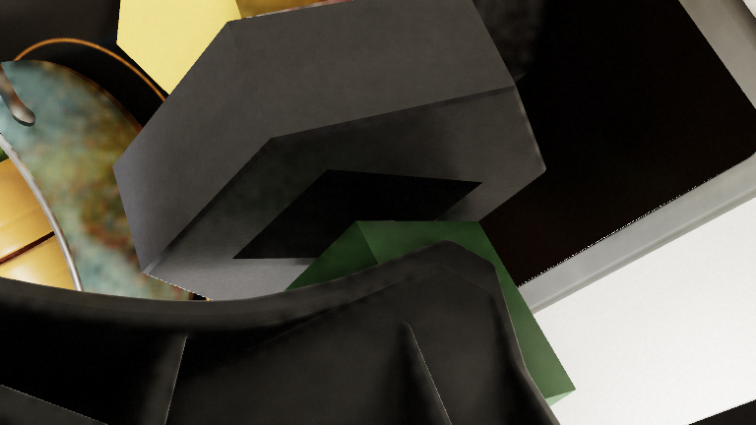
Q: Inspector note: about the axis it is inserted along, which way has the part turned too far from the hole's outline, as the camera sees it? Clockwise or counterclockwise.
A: clockwise
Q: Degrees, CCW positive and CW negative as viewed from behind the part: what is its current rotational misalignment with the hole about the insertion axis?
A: -2°
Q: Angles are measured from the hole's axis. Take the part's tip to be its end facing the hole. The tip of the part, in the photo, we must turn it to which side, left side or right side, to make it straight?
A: right
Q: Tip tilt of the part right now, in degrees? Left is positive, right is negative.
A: +5°
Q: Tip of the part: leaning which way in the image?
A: Left
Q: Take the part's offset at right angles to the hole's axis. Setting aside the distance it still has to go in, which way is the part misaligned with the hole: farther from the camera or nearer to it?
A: Farther
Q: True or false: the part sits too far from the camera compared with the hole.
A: True
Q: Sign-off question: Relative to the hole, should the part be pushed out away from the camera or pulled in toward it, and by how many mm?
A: In toward the camera, 13 mm
